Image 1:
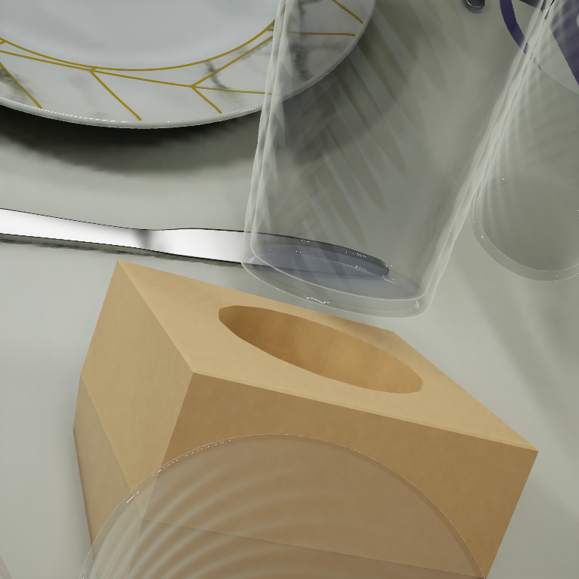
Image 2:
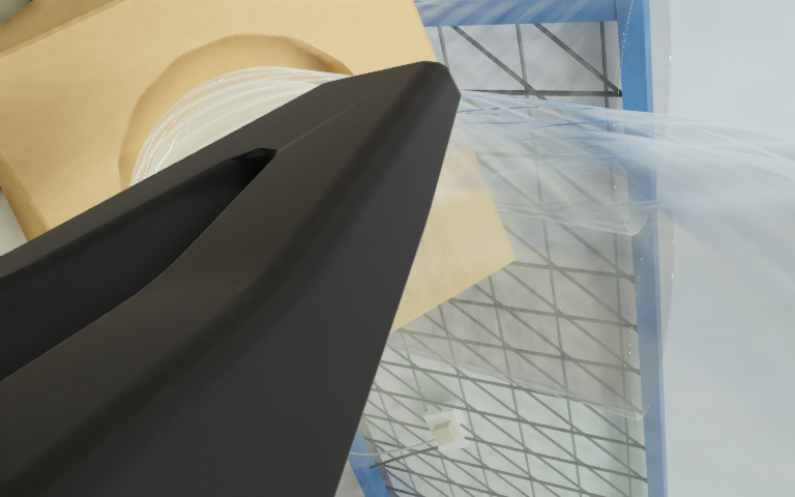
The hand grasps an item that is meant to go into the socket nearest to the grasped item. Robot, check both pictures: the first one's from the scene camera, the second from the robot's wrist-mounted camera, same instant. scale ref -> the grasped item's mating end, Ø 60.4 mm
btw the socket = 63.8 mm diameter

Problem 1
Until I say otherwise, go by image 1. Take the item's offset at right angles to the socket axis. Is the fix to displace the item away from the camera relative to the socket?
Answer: No
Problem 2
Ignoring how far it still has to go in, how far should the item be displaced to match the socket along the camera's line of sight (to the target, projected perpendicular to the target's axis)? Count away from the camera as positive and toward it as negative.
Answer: -2 mm
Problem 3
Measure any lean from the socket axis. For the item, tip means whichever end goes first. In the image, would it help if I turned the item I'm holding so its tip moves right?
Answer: No
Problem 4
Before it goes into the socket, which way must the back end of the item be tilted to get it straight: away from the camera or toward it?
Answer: The back end must be tilted 4° away from the camera.
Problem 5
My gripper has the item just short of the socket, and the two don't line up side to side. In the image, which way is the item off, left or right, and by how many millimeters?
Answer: Left, 3 mm
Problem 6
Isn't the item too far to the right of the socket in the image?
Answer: No
